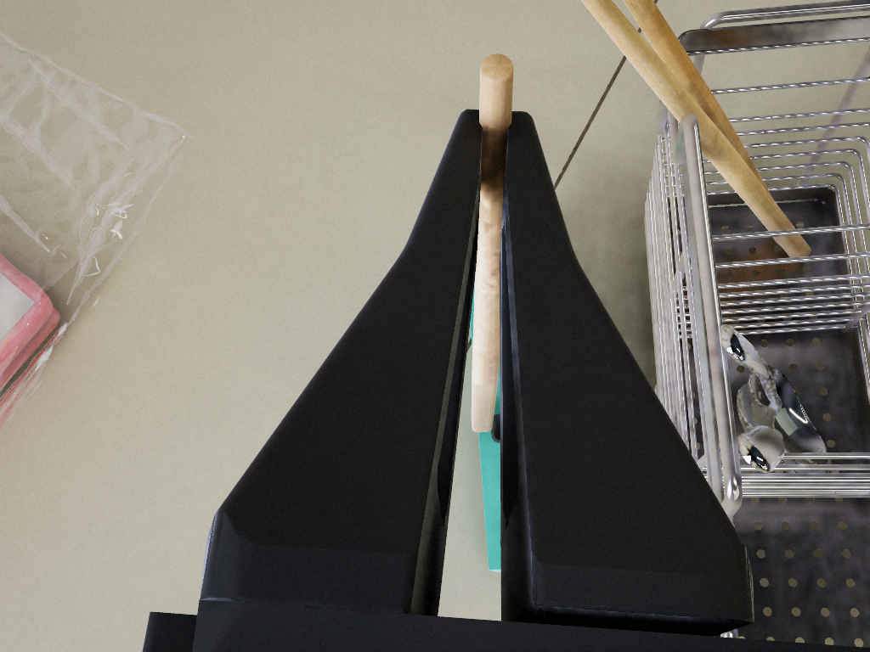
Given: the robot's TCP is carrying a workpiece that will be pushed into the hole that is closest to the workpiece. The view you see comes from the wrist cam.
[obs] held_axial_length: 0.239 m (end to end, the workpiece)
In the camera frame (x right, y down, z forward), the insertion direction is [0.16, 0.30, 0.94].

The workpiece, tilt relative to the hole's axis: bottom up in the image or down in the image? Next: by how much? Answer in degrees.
0.2° down
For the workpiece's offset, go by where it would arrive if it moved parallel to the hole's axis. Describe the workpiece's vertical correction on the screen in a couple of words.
Move it down
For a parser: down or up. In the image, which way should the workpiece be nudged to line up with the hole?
down
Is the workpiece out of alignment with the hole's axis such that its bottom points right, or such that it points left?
left
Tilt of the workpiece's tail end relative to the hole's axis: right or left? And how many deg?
6.9° right
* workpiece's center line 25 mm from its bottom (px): (482, 409)
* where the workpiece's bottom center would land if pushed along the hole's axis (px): (482, 423)
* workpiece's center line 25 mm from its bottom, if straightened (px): (474, 409)
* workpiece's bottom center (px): (481, 422)
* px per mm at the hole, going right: 2.4
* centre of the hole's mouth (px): (505, 427)
